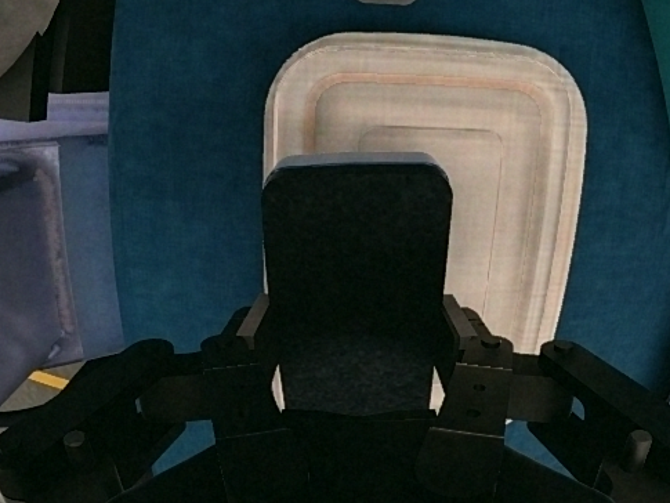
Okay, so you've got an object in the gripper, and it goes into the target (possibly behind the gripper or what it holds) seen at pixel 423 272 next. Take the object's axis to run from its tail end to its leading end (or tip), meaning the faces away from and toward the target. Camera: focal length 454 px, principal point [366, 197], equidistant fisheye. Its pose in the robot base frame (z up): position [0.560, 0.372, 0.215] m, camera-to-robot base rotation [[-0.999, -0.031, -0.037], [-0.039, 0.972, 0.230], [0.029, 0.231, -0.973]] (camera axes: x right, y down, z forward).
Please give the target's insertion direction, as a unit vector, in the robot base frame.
[0.00, 0.00, -1.00]
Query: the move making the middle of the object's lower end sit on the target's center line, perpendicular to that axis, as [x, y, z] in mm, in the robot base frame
[-26.7, -7.1, 0.0]
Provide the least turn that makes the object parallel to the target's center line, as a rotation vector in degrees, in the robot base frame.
[8, 0, 0]
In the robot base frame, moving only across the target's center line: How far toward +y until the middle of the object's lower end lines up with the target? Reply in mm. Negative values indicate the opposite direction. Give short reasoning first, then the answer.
Move to the right ≈ 27.6 mm, along [-0.97, -0.23, 0.00]
Move further from the camera ≈ -0.8 mm, along [-0.23, 0.97, 0.00]
y: 27.6 × -0.23 + -0.8 × 0.97 = -7.1 mm
Answer: -7.1
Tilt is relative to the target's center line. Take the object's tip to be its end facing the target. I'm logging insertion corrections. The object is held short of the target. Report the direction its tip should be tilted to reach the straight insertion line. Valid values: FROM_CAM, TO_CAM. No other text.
FROM_CAM
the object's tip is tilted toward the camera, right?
yes
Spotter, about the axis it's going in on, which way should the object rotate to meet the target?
Clockwise
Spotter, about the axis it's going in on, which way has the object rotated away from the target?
Counterclockwise
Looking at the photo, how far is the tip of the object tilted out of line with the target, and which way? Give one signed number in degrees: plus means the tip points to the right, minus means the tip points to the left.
2°
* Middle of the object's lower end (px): [355, 303]
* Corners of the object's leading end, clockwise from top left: [270, 150], [440, 150], [418, 407], [294, 408]
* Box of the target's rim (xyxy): [305, 69, 556, 417]
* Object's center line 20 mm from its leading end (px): [356, 337]
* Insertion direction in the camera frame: [-0.03, -0.23, 0.97]
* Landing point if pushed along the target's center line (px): [355, 287]
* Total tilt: 8°
